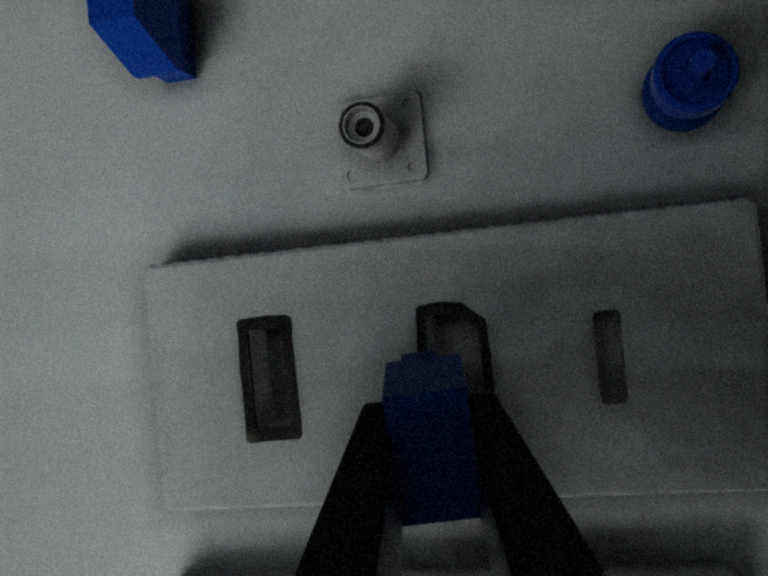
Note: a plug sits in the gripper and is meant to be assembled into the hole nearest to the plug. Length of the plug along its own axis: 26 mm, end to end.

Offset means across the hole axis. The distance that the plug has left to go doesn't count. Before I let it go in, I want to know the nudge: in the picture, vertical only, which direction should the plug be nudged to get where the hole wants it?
Up
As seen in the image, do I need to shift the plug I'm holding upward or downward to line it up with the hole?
upward
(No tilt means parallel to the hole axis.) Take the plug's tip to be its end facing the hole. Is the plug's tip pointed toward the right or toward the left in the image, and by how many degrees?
Toward the left, 10°
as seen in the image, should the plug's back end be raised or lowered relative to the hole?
it should be raised.
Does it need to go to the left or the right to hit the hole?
right
